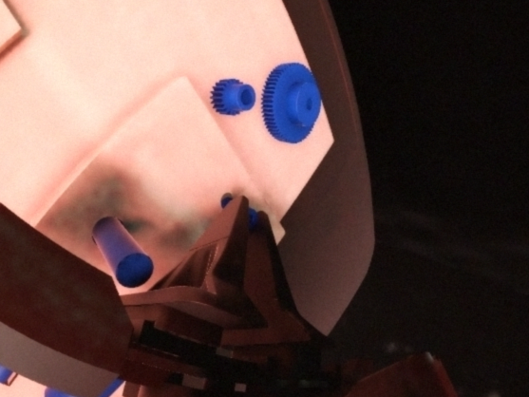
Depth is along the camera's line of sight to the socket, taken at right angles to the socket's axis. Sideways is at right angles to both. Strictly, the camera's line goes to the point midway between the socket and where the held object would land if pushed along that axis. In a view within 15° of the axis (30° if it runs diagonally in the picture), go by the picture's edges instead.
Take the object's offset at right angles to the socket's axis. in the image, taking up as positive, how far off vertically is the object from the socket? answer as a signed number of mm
-2 mm
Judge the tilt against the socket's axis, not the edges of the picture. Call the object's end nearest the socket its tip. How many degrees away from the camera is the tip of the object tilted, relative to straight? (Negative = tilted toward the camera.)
16°
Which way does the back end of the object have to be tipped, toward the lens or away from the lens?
Away from the lens
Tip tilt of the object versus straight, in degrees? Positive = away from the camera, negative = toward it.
+16°
